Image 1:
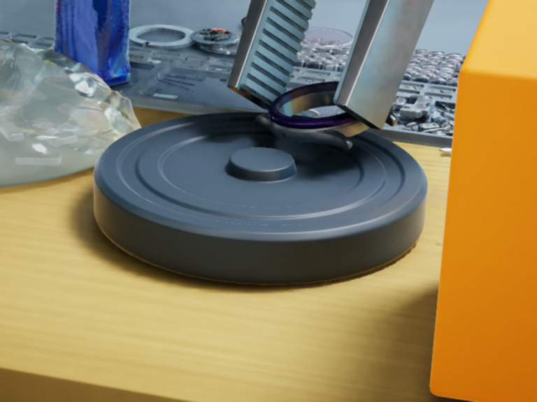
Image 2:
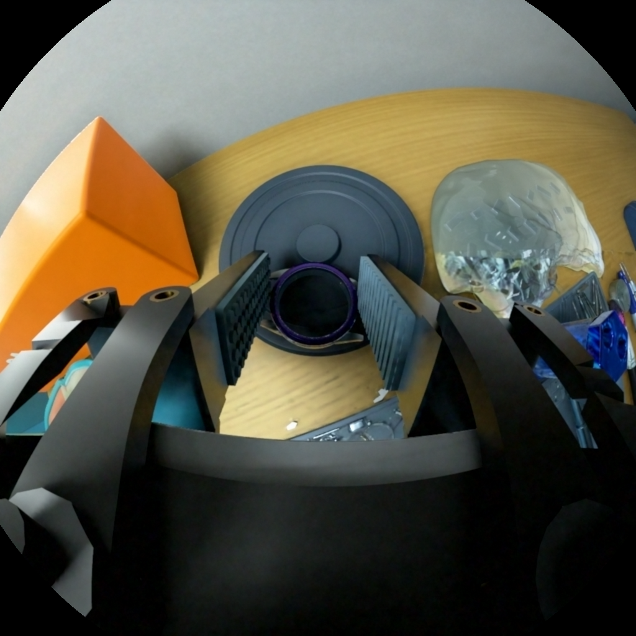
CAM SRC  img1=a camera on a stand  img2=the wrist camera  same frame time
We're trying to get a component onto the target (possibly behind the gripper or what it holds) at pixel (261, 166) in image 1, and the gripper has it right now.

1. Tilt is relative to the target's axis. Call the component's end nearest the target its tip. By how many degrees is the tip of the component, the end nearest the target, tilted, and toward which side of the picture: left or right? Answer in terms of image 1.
10° to the right

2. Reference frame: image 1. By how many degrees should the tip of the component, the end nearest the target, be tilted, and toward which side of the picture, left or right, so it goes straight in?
10° to the left

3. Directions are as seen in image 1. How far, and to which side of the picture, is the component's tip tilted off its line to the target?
10° to the right

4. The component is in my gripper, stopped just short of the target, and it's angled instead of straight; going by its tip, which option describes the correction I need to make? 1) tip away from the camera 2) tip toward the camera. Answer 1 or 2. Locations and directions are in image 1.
2

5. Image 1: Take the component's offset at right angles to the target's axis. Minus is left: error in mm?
21.5 mm

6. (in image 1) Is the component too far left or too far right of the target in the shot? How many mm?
Right, 21.5 mm

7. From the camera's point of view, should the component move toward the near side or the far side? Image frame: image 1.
Toward the near side.

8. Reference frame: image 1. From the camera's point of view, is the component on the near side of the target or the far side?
The far side.

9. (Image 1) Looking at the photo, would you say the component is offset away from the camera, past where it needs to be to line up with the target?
Yes
